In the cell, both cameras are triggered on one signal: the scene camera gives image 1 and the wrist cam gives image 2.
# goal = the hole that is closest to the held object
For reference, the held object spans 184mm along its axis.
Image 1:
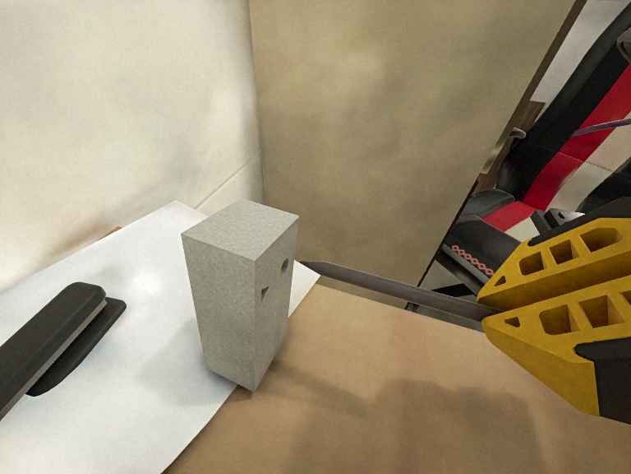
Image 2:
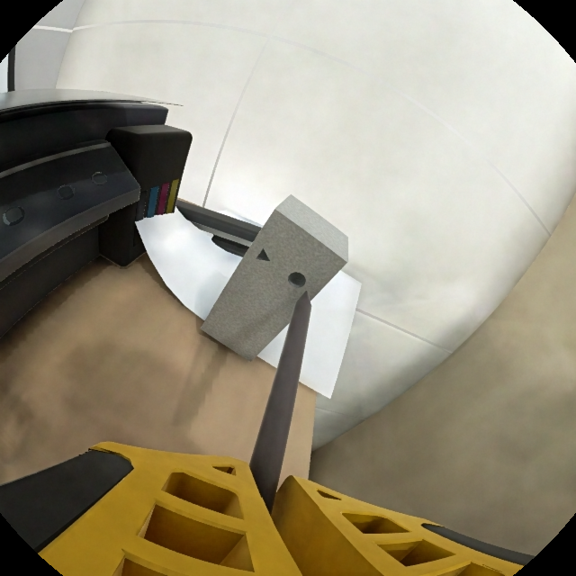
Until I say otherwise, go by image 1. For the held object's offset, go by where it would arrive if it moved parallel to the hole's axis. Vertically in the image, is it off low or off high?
High
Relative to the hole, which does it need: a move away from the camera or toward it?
toward
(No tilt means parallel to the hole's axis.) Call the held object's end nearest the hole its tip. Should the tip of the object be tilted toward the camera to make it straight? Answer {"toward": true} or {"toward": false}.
{"toward": true}
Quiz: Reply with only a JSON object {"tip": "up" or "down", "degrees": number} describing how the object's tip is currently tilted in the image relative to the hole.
{"tip": "down", "degrees": 3}
